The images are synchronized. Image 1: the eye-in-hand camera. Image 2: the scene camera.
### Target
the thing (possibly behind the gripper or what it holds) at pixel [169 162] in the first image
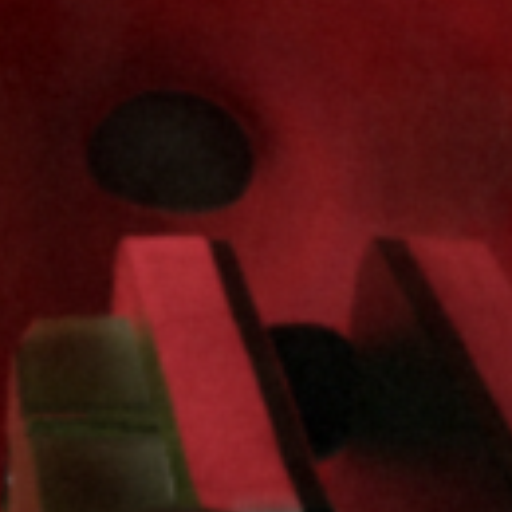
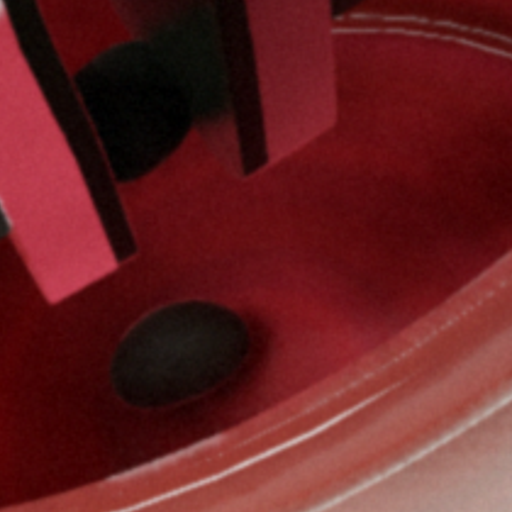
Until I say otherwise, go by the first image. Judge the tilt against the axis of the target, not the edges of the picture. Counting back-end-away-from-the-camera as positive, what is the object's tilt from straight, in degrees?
5 degrees
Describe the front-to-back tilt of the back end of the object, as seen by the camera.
Leaning away from the camera
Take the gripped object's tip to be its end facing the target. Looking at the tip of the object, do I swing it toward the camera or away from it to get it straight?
Away
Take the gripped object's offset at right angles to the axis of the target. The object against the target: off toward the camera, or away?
away
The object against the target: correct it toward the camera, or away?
toward the camera
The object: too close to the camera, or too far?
Too far
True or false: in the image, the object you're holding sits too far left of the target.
False
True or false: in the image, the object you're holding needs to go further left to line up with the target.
True
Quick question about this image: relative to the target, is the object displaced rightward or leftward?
It's displaced rightward.
